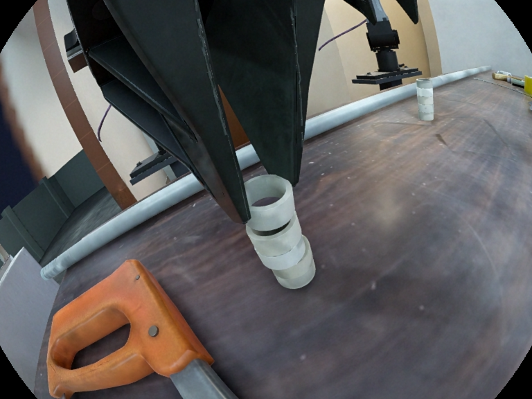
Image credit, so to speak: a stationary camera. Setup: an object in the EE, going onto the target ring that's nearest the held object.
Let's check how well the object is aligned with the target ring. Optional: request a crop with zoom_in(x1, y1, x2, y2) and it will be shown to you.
zoom_in(220, 160, 320, 260)
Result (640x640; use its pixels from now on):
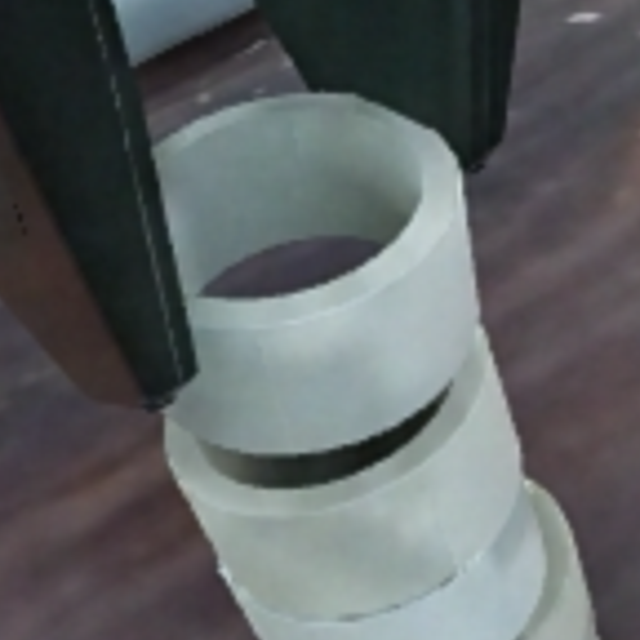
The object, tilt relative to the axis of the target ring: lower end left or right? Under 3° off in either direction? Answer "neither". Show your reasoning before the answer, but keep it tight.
Lower end at (307, 326)
10 mm back along its center line: (275, 201)
If it were straight, that would be at (253, 197)
The difference has a component of 18.7 px right
At about 17.46 px/mm, that's 18.7 / 17.46 = 1.1 mm
Its top leans asin(1.1 / 10) = 6° that way, so its lower end points left
=> Left
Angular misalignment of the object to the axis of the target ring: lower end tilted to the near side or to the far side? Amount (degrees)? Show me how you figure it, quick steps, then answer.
If it were straight, the object would be seen about 54° from end-on
It's seen about 47° from end-on
Its top leans 54 - 47 = 7° to the near side, so its lower end points to the far side
=> Far side, 7°
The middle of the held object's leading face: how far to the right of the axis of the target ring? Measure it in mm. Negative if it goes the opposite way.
0.6
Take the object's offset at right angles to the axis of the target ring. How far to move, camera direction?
2.1 mm toward the camera.
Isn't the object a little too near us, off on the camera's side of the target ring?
No
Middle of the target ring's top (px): (321, 385)
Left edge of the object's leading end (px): (144, 380)
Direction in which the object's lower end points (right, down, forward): [0.19, 0.75, 0.63]
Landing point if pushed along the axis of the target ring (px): (322, 363)
